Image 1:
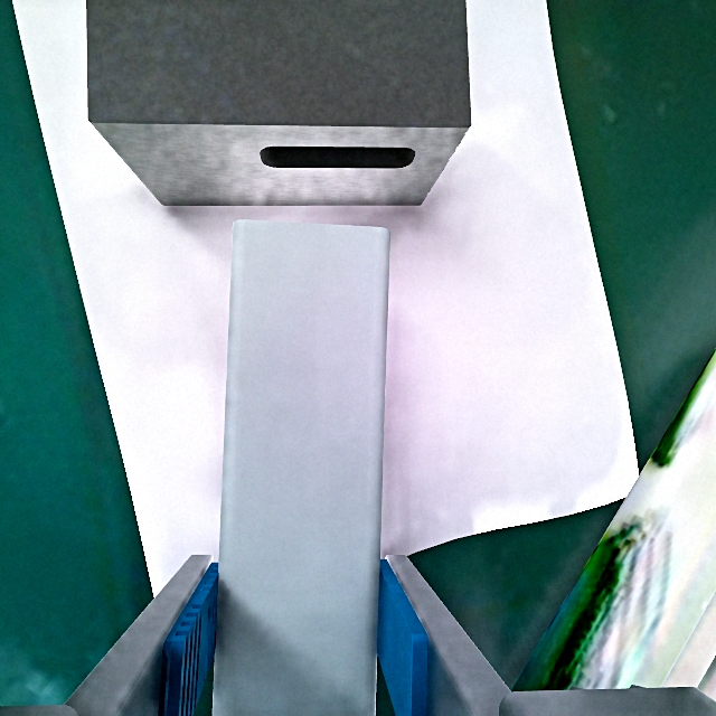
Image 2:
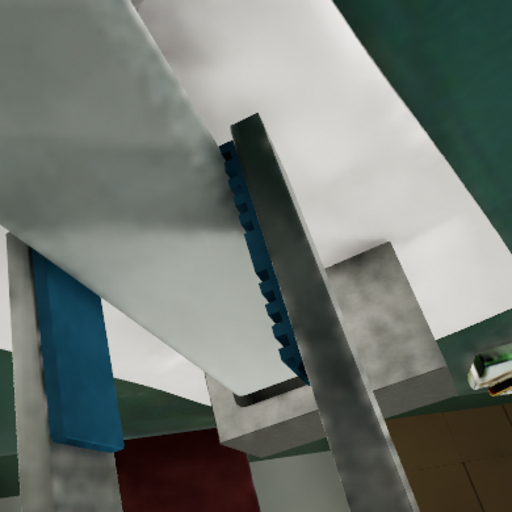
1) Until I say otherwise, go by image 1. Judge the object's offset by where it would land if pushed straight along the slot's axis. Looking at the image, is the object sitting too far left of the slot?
Yes

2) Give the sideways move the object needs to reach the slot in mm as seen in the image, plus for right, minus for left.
+8 mm

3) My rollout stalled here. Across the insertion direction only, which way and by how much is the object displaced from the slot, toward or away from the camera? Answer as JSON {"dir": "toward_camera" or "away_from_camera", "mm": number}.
{"dir": "toward_camera", "mm": 4}

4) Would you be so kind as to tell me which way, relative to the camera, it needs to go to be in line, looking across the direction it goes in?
Away from the camera

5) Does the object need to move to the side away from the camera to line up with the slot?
Yes

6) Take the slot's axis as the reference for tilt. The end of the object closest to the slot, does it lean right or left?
It leans right.
